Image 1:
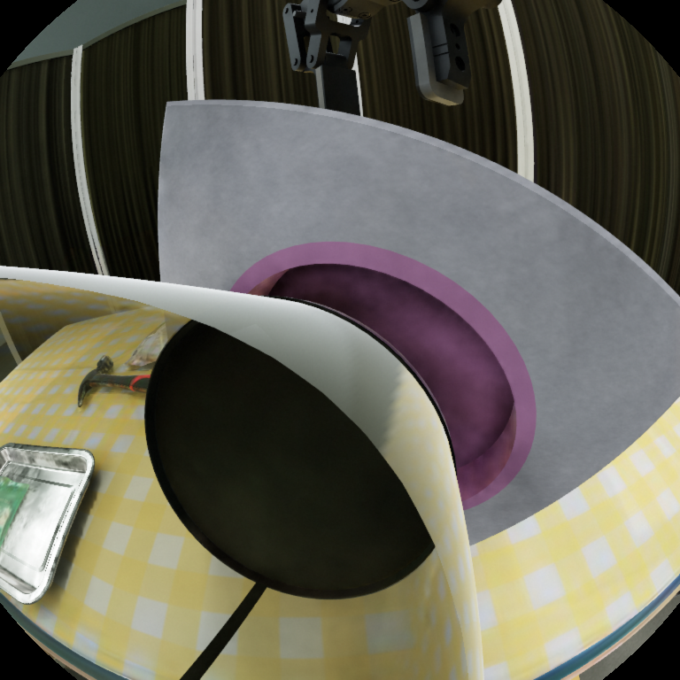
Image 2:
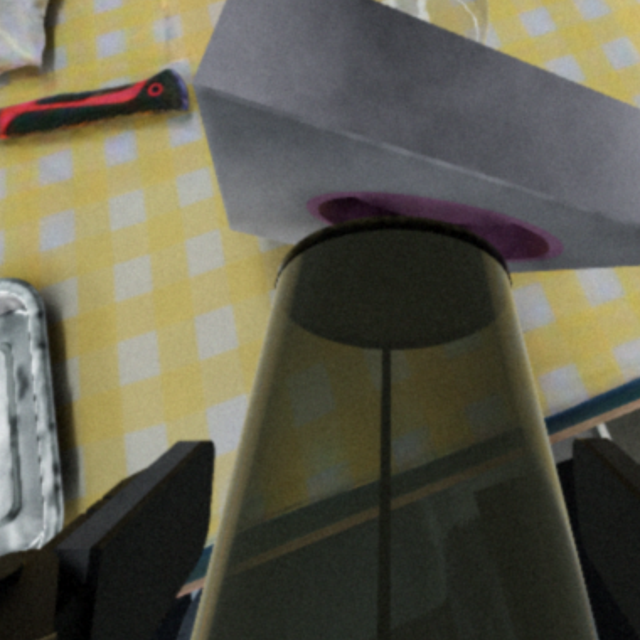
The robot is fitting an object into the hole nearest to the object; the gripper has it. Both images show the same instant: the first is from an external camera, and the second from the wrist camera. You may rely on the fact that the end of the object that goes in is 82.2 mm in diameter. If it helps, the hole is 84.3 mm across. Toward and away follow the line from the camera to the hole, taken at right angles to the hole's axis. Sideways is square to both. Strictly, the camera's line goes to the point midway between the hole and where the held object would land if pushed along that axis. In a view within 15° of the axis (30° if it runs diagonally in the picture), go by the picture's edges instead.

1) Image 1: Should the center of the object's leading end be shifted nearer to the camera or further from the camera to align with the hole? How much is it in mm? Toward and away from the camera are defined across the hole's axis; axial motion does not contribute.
nearer, 5.7 mm
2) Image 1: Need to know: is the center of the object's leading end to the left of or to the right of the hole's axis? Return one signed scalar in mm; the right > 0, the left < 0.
-7.8
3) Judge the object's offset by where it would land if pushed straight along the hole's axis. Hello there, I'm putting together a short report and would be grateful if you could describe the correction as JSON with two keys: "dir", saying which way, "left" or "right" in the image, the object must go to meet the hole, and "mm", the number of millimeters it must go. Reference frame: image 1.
{"dir": "right", "mm": 7.8}
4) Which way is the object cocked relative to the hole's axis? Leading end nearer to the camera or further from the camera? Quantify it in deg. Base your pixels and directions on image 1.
further, 28.2 deg
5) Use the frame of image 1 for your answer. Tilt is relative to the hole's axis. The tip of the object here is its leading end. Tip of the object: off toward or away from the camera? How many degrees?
Away, 28.2°
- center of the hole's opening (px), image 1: (348,422)
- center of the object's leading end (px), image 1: (273,473)
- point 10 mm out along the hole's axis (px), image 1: (331,449)
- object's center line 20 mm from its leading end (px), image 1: (227,518)
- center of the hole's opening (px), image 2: (429,233)
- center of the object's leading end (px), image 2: (393,288)
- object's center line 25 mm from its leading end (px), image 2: (393,359)
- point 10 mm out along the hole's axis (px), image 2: (425,260)
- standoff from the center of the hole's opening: 21.6 mm
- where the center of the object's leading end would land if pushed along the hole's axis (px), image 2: (404,230)
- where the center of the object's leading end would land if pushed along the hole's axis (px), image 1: (317,416)
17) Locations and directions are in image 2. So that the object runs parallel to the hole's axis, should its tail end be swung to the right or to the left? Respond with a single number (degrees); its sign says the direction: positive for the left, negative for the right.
10.2
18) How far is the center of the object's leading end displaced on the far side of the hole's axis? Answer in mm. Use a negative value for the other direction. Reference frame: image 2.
1.4
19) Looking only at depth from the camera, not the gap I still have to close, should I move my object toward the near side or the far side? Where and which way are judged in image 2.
Toward the near side.
